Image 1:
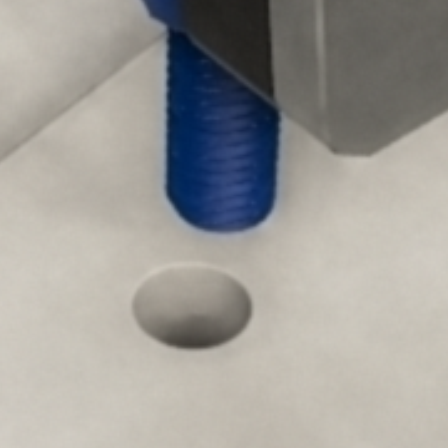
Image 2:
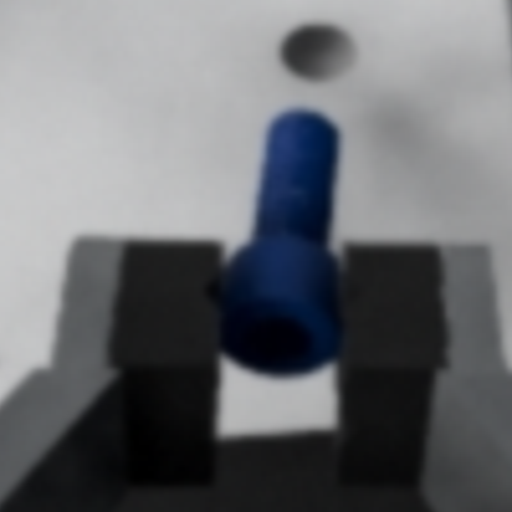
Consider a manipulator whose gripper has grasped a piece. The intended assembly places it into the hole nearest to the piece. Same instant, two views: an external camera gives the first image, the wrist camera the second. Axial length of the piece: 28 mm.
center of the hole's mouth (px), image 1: [192, 304]
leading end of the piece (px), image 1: [220, 195]
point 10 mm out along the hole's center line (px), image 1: [195, 210]
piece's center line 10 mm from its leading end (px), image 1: [224, 94]
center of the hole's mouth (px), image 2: [319, 54]
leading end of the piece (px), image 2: [304, 133]
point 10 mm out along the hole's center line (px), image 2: [313, 115]
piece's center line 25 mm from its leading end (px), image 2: [281, 312]
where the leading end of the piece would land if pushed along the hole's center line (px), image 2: [311, 63]
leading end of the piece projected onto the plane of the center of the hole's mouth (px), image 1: [215, 302]
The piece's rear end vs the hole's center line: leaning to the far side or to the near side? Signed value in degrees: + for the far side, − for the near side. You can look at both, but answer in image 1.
-1
